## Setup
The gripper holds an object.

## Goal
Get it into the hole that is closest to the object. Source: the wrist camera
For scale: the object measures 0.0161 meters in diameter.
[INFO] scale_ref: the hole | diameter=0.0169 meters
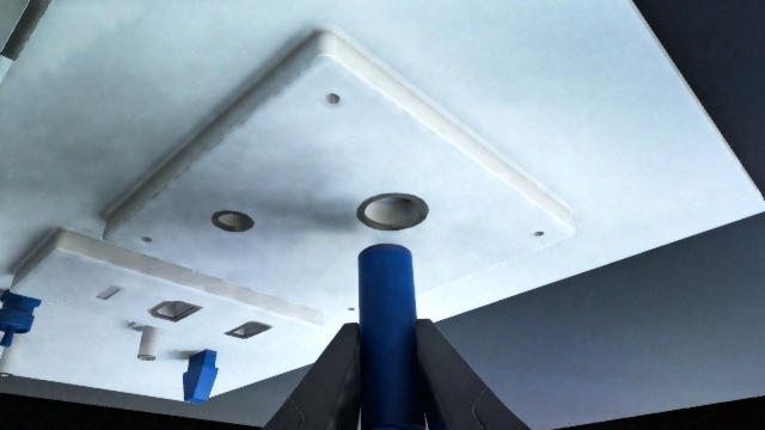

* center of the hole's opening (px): (392, 212)
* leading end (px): (384, 255)
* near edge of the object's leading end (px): (384, 242)
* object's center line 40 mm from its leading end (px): (392, 394)
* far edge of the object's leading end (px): (385, 268)
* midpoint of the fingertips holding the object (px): (392, 328)
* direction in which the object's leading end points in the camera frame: [-0.04, -0.84, 0.53]
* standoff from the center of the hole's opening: 13 mm
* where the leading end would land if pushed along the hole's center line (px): (383, 218)
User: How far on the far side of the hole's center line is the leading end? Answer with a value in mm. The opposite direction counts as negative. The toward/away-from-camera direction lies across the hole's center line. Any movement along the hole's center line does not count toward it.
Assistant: 3
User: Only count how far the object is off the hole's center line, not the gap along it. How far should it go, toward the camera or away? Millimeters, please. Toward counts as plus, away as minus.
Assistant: +3 mm
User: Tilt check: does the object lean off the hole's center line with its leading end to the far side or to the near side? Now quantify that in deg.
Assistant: far side, 1.1°
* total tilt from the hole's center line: 1.4°
